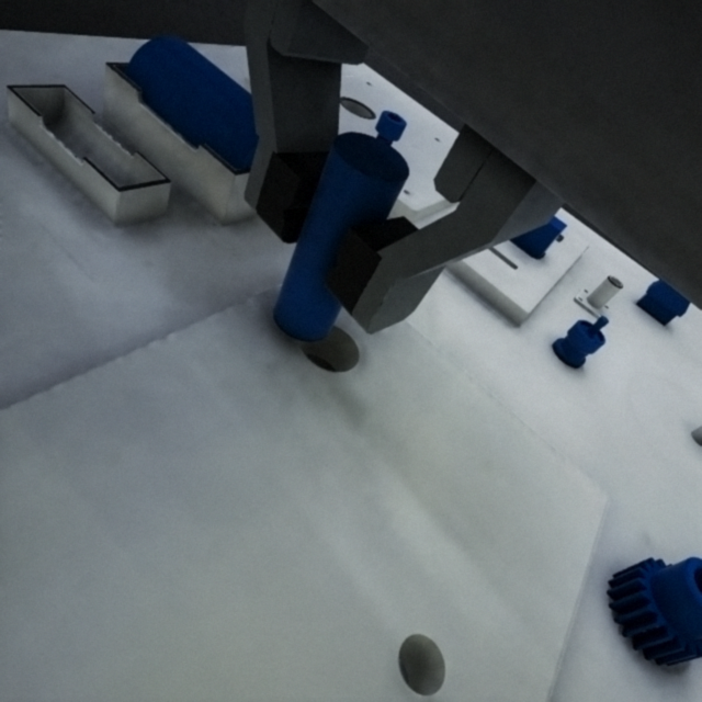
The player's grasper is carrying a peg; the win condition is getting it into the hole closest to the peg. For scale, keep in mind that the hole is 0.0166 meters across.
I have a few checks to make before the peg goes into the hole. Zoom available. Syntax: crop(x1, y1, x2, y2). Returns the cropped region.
crop(130, 90, 460, 420)
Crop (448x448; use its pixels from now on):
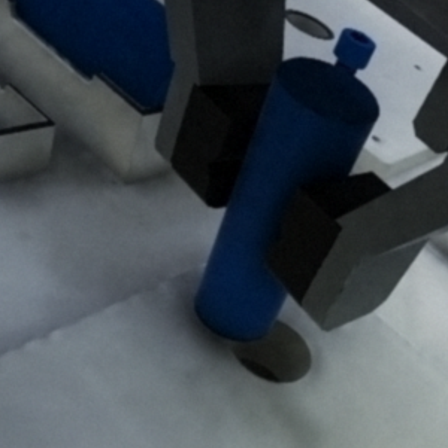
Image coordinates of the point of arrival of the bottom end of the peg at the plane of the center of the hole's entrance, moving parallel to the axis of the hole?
(231,315)
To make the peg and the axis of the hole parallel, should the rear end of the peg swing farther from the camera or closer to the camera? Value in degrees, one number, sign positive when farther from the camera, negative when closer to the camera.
3.5
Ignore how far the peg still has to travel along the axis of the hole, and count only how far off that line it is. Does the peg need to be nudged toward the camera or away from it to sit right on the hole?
Toward it
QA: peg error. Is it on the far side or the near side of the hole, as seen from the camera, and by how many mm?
Far side, 2.9 mm
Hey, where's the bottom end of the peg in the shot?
(233,311)
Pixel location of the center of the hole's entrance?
(271,347)
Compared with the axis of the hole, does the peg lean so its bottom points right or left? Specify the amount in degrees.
right, 1.4 degrees
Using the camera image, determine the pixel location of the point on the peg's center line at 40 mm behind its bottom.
(308,138)
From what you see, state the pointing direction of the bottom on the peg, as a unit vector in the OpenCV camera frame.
[-0.35, 0.61, 0.71]
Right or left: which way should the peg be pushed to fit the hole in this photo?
It should be pushed to the right.
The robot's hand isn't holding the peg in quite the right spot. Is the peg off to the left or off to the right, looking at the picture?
It's off to the left.
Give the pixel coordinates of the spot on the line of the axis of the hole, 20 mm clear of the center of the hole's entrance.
(313,273)
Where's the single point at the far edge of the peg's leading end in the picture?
(247,287)
